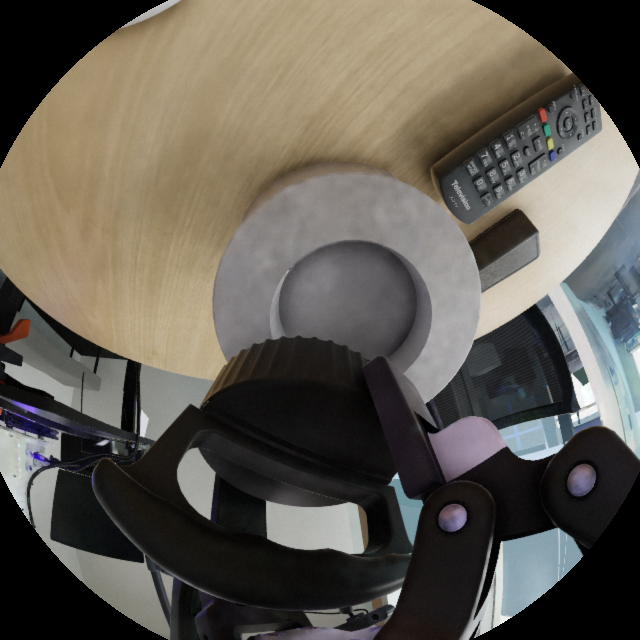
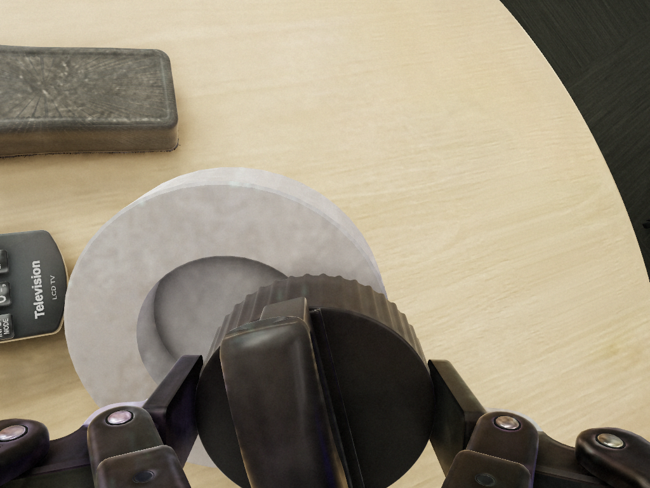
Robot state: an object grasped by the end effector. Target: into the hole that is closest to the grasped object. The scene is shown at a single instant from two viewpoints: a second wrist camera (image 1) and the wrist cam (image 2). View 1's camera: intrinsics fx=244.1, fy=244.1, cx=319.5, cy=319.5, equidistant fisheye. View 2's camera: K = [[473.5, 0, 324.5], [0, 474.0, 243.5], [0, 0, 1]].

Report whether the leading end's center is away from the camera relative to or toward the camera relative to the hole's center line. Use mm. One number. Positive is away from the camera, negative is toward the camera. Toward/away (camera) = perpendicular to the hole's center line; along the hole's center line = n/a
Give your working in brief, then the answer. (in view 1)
View 1: leading end at (302,417), hole at (353,325)
View 2: leading end at (315,372), hole at (230,342)
Let g be the gap along the axis, d the offset away from view 1's camera, and s the offset to the right in view 1
s ≈ -20.4 mm
In view 1 it looks 28.6 mm out along the axis: 0.4 g + 0.89 d + 0.23 s = 28.6
In view 2 it looks 1.3 mm out along the axis: 0.54 g - 0.77 d - 0.33 s = 1.3
Solving: g = 26.4 mm, d = 25.6 mm
Answer: 25.6
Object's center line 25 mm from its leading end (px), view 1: (296,473)
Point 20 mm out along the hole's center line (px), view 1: (359,348)
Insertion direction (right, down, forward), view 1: [0.03, -0.36, 0.93]
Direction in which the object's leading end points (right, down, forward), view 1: [0.02, -0.37, 0.93]
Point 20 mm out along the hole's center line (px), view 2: (219,373)
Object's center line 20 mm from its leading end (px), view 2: (315,413)
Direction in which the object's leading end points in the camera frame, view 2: [-0.02, -0.33, 0.94]
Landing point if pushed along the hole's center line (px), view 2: (316,330)
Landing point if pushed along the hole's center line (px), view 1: (307,378)
